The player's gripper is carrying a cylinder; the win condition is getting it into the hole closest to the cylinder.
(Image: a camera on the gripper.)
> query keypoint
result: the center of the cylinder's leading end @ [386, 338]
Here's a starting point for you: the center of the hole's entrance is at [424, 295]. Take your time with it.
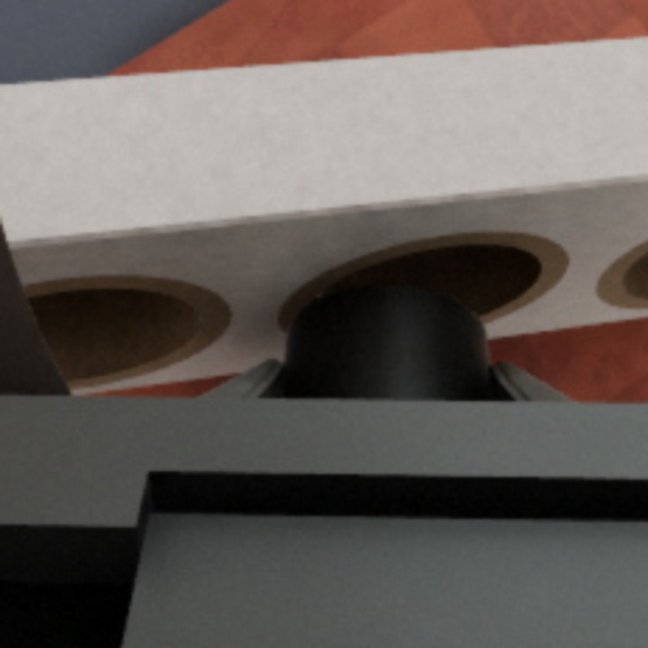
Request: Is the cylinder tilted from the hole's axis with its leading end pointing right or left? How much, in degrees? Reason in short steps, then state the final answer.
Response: Leading end at [386, 338]
10 mm back along its center line: [387, 408]
If it were straight, that would be at [400, 413]
The difference has a component of 12.3 px left
At about 7.32 px/mm, that's 12.3 / 7.32 = 1.7 mm
Its back end leans asin(1.7 / 10) = 10° that way, so its leading end points right
Answer: Right, 10 deg
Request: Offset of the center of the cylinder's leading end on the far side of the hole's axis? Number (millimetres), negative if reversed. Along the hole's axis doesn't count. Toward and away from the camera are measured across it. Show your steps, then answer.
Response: Leading end at [386, 338], hole at [424, 295]
Gap along the axis ≈ 4.0 mm
Pushed straight in, it lands at [381, 310]
Its miss has a component of 6.0 px to the far side
Scale that way ≈ 2.28 px/mm
Offset = 6.0 / 2.28 = 2.6 mm
Answer: 2.6
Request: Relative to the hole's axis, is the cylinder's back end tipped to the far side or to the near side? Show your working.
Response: If it were straight, the cylinder would be seen about 74° from end-on
It's seen about 61° from end-on
Its back end leans 74 - 61 = 13° to the near side, so its leading end points to the far side
Answer: Near side
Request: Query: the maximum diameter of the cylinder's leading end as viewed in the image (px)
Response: 201 px
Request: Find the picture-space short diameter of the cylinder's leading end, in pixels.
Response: 106 px
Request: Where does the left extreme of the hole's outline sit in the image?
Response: [307, 320]
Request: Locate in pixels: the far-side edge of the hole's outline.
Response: [430, 331]
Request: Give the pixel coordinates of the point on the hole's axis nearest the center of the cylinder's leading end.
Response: [431, 323]
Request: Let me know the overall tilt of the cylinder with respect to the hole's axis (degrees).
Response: 16 deg
